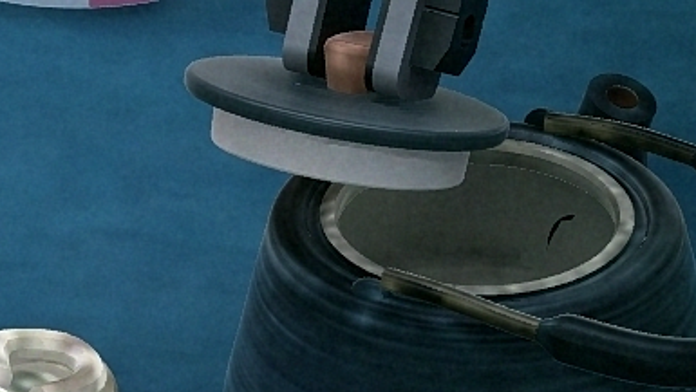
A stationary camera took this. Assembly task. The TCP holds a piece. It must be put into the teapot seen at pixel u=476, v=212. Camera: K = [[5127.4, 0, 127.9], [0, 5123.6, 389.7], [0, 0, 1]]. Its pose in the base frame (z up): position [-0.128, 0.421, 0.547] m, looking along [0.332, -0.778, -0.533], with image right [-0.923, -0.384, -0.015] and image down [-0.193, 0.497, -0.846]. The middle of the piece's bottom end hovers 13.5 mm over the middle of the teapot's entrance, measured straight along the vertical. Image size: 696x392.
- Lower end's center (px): (336, 158)
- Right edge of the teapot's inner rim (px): (618, 214)
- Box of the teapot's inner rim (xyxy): [336, 143, 617, 284]
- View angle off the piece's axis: 79 degrees
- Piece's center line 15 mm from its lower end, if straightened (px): (337, 88)
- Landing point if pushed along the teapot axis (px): (336, 221)
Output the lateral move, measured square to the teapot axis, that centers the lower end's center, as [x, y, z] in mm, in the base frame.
[-23.7, -12.6, 0.0]
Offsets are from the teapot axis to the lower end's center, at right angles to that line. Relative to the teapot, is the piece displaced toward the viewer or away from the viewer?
Toward the viewer
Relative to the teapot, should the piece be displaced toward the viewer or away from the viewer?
Away from the viewer
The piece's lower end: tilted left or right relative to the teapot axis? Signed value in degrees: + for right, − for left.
-9
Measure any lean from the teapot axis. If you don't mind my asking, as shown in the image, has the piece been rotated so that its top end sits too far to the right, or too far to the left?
Its top end sits 9° too far to the right.
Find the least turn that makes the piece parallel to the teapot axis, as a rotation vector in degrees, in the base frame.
[-21, 2, 0]
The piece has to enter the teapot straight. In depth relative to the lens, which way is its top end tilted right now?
Away from the lens
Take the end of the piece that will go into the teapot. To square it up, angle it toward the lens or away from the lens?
Away from the lens
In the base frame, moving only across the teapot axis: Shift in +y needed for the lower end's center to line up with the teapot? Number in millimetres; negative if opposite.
-12.6
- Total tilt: 21 degrees
